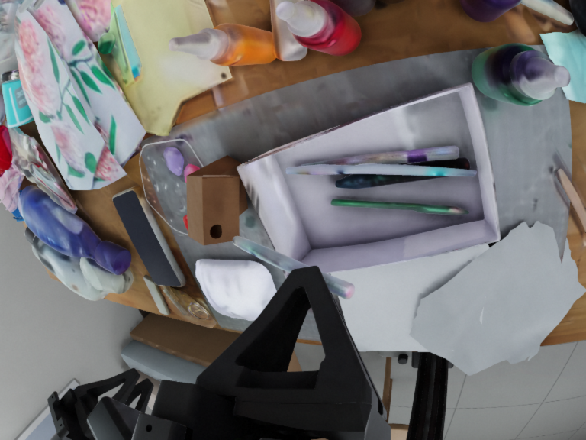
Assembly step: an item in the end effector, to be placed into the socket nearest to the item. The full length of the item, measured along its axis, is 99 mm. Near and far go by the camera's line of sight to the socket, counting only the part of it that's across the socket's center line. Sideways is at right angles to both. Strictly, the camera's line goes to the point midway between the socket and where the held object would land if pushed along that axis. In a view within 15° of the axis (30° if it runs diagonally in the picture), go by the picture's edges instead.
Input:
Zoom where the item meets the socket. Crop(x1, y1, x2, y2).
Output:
crop(190, 180, 290, 280)
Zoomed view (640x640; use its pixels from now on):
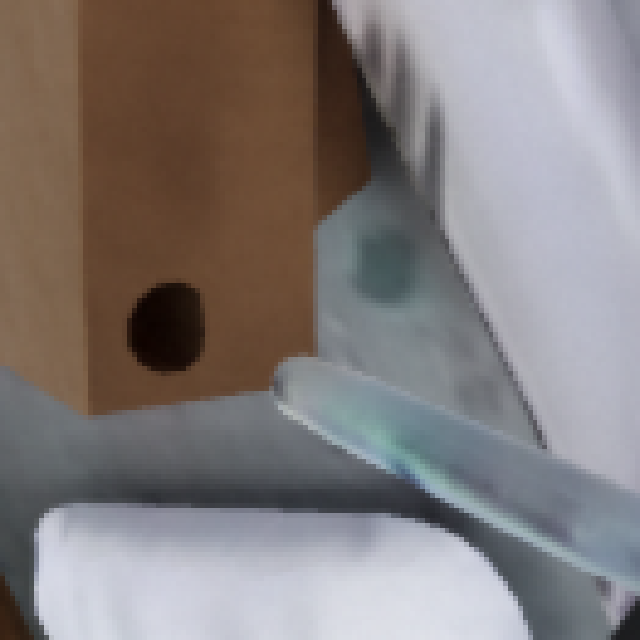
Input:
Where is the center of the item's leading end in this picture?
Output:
(289, 380)
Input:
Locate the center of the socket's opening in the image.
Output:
(170, 328)
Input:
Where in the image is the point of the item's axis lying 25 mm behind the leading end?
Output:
(426, 446)
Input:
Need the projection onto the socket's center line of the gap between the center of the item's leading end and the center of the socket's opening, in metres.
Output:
0.0247
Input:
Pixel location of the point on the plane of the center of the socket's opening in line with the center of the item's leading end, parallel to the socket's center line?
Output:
(192, 335)
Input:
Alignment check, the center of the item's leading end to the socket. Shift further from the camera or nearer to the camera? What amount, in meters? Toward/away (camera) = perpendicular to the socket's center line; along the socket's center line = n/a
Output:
0.0031 m nearer
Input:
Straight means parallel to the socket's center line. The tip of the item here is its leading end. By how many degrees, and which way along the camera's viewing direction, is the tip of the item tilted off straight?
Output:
5° toward the camera
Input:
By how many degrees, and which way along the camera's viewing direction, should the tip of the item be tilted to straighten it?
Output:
5° away from the camera
